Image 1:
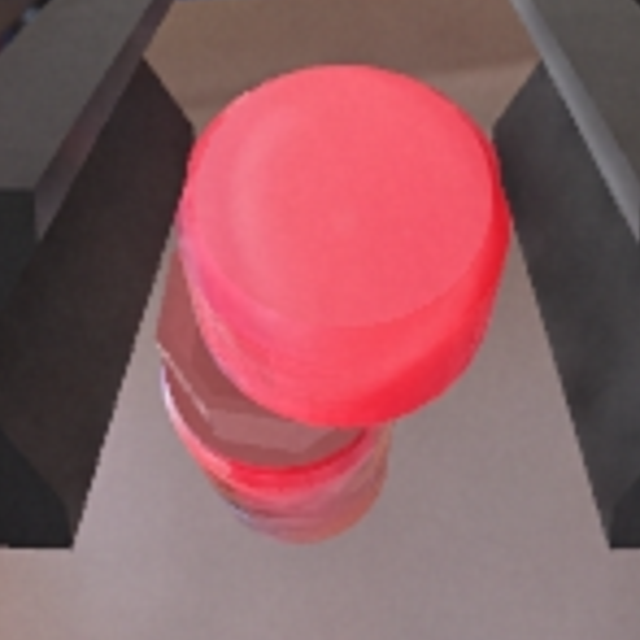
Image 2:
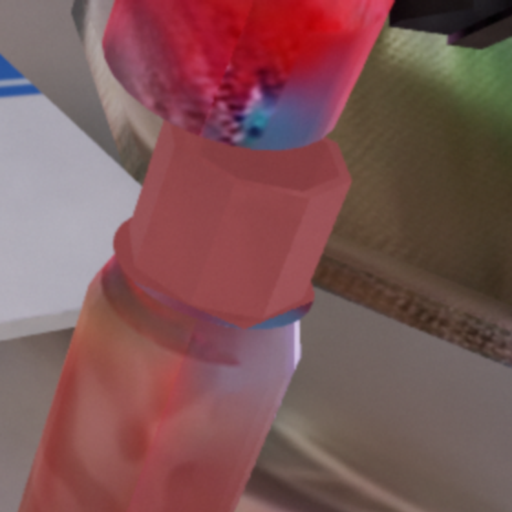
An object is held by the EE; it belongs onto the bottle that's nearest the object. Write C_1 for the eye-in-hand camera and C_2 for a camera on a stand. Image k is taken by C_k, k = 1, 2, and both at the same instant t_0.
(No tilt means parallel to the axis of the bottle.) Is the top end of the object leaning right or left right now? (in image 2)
Right
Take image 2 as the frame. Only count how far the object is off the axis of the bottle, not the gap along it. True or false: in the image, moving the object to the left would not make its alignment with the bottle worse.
False
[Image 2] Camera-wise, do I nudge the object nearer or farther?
farther
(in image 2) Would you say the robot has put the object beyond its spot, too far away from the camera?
No
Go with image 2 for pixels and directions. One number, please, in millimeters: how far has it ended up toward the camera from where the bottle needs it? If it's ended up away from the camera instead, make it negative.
+3.4 mm
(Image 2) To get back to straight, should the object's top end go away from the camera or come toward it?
Away
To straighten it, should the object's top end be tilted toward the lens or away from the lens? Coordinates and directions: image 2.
Away from the lens, 6.9 degrees.
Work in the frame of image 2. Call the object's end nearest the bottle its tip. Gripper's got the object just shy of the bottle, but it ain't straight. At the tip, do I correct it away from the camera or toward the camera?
Toward
